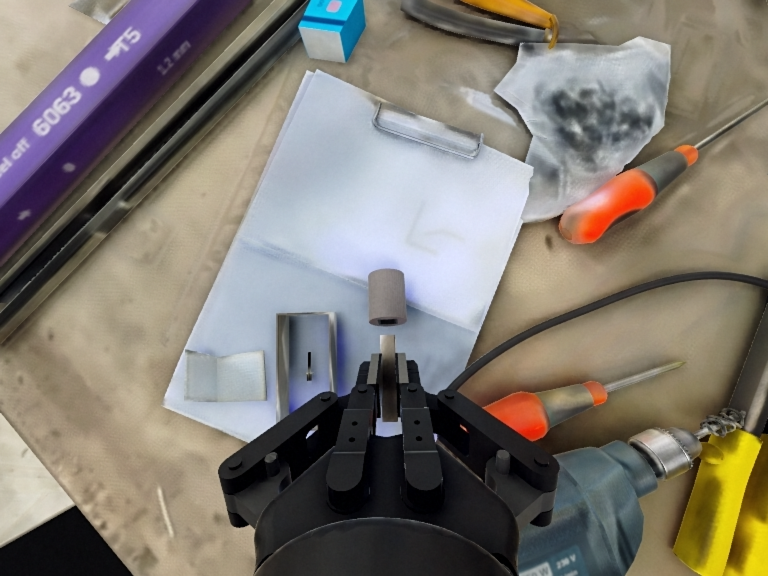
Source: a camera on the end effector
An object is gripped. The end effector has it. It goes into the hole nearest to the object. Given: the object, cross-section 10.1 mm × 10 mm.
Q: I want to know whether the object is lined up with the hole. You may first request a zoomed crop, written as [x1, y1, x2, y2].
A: [330, 290, 430, 390]
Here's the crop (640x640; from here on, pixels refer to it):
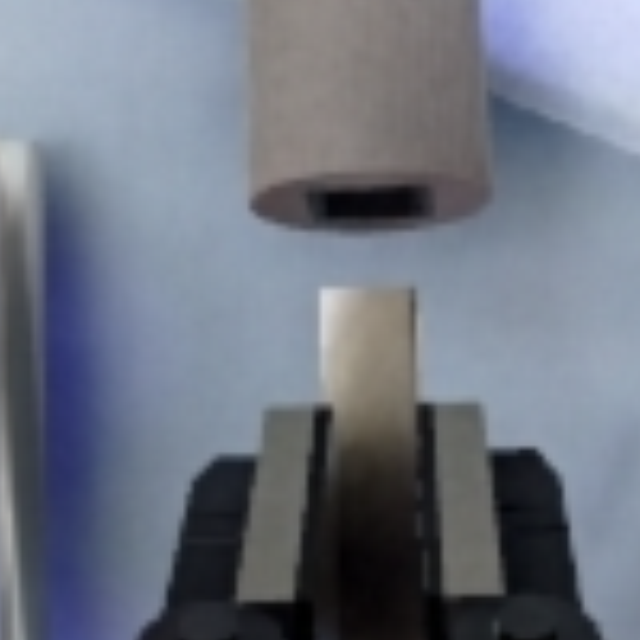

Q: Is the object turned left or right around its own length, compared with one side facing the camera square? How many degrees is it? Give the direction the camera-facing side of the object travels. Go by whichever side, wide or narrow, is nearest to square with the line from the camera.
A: Hard to tell from this view: probably between 19.0° left and 13.0° right. A closer look or another angle would help.

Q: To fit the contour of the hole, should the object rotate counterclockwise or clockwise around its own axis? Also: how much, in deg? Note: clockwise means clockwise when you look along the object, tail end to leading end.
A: Can't tell exactly from this view: somewhere between 6.0° clockwise and 26.0° counterclockwise. I'd look again from closer, or from another side.

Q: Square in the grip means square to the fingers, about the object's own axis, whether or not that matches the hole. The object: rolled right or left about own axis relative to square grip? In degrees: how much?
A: Hard to tell from this view: somewhere between 27.0° left and 6.0° right. A closer look or another angle would help.

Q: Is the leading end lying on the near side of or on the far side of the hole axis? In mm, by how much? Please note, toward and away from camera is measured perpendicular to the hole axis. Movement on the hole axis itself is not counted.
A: Can't tell exactly from this view: probably between 9.0 mm to the near side and 3.0 mm to the far side. I'd look again from closer, or from another side.

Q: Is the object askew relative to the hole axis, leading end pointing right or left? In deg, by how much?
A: Right, 0.1°

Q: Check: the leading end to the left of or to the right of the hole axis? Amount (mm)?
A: Left, 0.3 mm

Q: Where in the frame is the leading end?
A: (370, 297)

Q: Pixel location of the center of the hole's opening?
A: (370, 203)

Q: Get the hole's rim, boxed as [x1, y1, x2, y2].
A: [315, 187, 422, 219]

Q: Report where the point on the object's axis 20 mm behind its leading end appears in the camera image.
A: (376, 486)

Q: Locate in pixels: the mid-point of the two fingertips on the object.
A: (377, 522)

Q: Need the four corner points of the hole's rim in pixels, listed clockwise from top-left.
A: (315, 192), (419, 187), (422, 214), (323, 219)

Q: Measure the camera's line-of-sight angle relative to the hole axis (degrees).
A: 74.8°

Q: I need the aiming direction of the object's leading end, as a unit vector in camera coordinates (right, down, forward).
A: [-0.03, -0.93, 0.36]

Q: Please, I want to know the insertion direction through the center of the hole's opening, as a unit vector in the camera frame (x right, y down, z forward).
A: [-0.03, -0.93, 0.37]

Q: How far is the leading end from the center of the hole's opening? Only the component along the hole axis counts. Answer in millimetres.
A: 11.0 mm

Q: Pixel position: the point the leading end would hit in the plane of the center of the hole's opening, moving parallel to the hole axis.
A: (367, 198)
